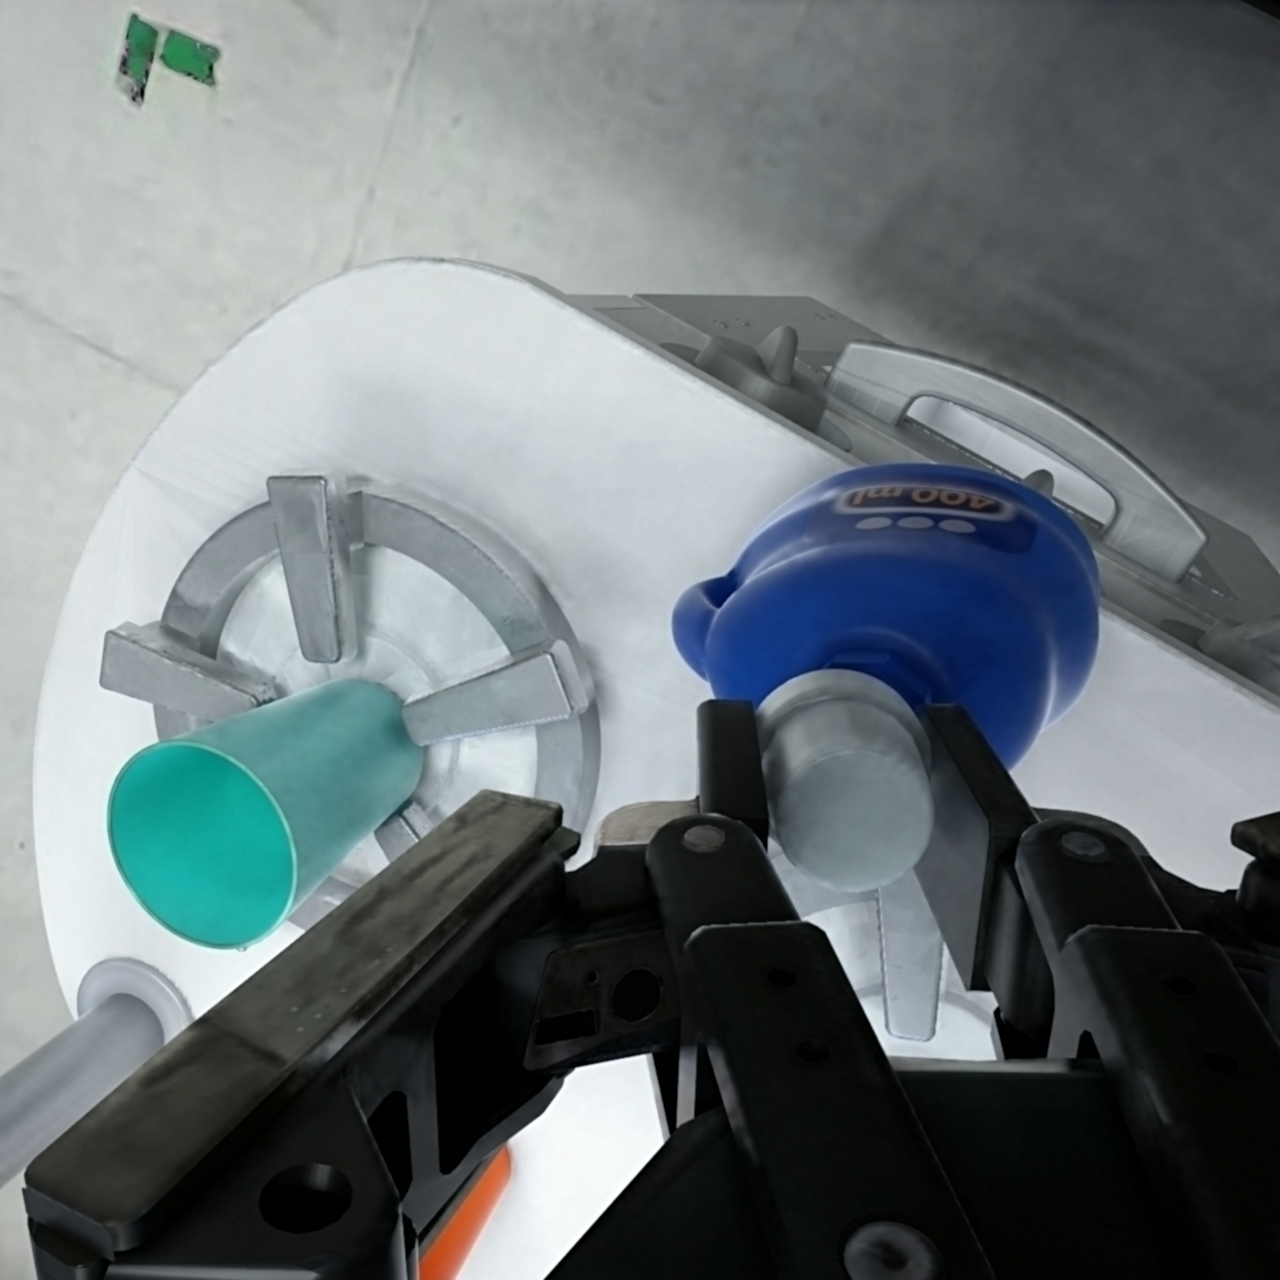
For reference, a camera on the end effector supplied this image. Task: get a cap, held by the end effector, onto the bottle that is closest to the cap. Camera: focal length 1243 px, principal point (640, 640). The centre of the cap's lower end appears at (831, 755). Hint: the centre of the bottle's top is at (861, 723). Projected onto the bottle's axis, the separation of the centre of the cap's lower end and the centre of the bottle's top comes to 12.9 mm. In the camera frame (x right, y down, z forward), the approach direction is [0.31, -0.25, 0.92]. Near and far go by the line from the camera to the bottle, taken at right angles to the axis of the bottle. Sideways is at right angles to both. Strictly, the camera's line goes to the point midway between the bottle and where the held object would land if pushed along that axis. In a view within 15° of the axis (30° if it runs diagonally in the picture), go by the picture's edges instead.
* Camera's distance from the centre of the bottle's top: 18.5 cm
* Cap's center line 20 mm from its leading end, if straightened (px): (804, 810)
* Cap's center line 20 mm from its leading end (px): (850, 809)

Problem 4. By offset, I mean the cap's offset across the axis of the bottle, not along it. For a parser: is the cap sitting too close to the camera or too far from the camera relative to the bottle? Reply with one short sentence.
It is too far from the camera.

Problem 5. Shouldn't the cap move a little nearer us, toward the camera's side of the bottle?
Yes
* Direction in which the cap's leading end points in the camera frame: [0.04, -0.24, 0.97]

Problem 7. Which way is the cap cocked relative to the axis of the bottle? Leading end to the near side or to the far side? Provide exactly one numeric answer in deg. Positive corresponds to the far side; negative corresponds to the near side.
8

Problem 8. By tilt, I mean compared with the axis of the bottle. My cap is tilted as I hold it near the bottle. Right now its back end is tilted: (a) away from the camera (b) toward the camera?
b
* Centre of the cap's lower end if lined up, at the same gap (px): (847, 752)
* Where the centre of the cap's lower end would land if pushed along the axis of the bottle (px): (846, 726)
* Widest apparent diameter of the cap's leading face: 182 px
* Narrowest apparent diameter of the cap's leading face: 171 px
